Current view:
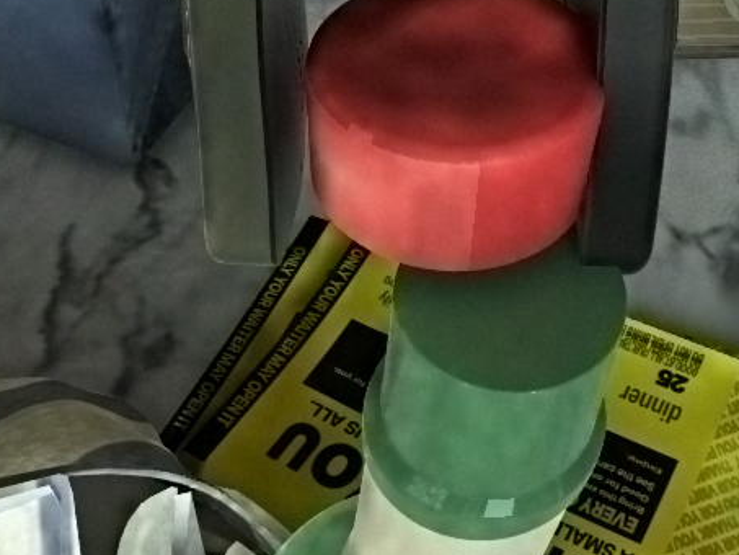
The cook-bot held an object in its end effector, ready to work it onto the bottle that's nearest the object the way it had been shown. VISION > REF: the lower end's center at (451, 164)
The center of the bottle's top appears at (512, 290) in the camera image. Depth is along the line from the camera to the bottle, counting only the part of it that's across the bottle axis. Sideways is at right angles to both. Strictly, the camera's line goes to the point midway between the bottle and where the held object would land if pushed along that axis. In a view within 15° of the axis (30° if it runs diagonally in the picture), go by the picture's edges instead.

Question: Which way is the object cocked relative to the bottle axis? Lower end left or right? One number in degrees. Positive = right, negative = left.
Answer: 0
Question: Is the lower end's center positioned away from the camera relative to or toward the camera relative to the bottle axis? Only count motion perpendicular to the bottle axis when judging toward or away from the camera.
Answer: away
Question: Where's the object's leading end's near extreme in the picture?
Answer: (434, 274)
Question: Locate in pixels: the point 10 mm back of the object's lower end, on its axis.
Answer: (455, 80)
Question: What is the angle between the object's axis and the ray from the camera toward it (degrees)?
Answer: 46°
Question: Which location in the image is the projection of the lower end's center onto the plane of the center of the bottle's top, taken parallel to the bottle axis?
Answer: (449, 187)
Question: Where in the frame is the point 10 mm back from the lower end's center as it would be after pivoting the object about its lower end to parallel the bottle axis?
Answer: (455, 79)
